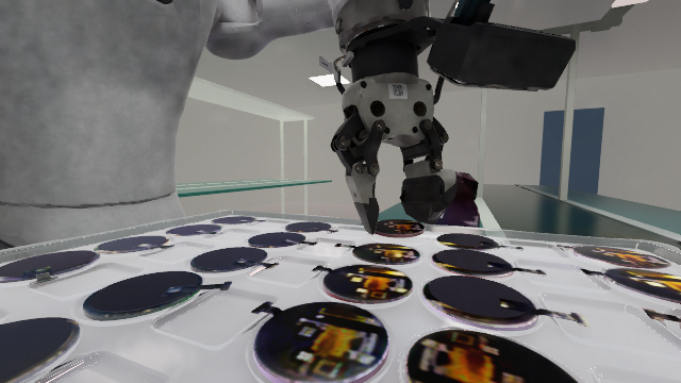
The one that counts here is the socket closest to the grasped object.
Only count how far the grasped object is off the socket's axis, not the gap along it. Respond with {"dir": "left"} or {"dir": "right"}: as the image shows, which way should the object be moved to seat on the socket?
{"dir": "right"}
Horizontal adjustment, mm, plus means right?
2 mm
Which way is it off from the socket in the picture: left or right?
Left
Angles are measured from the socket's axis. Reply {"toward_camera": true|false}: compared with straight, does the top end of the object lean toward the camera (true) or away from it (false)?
{"toward_camera": true}
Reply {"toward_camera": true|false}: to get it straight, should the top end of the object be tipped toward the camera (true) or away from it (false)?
{"toward_camera": false}
